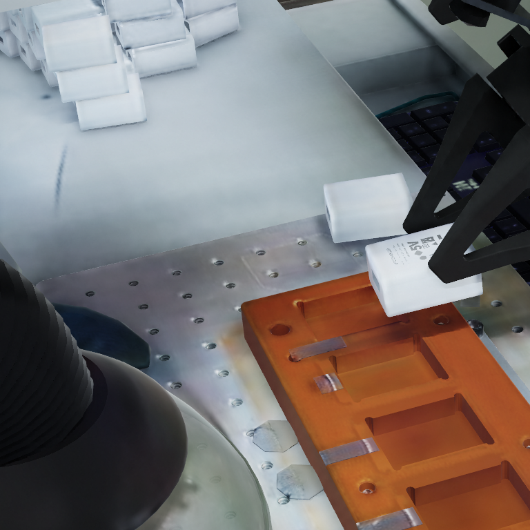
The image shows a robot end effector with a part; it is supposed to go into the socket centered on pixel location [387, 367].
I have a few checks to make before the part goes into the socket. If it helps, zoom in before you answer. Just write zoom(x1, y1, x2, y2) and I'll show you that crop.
zoom(240, 210, 530, 500)
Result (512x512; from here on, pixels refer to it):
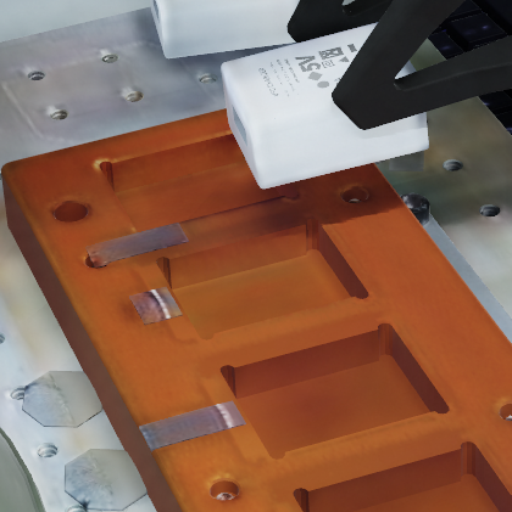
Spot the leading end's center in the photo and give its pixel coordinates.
(326, 139)
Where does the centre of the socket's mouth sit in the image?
(260, 277)
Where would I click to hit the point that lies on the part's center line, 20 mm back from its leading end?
(320, 78)
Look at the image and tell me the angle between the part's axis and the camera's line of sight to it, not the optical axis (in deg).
54.3°
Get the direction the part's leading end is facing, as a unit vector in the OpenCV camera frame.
[0.15, 0.82, 0.56]
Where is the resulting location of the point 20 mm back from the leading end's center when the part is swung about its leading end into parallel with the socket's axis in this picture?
(324, 76)
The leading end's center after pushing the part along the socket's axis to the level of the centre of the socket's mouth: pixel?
(329, 221)
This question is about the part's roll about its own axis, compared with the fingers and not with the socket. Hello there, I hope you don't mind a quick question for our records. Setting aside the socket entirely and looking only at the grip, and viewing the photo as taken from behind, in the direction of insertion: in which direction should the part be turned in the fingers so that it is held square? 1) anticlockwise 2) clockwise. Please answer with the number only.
1
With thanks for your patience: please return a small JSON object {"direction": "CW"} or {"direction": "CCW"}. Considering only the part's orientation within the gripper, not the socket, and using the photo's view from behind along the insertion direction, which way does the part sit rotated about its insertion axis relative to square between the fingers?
{"direction": "CW"}
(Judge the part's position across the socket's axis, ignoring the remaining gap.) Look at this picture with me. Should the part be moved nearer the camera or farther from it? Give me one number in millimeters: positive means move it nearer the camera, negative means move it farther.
+24.0 mm
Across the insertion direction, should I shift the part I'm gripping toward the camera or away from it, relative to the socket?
I should shift it toward the camera.
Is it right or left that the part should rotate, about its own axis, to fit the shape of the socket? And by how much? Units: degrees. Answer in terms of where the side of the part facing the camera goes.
Right, 5.0°
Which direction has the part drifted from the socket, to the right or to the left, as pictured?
It has drifted to the right.
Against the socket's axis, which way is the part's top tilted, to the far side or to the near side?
Near side
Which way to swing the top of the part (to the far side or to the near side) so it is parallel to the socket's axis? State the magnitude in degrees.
Far side, 1.6°
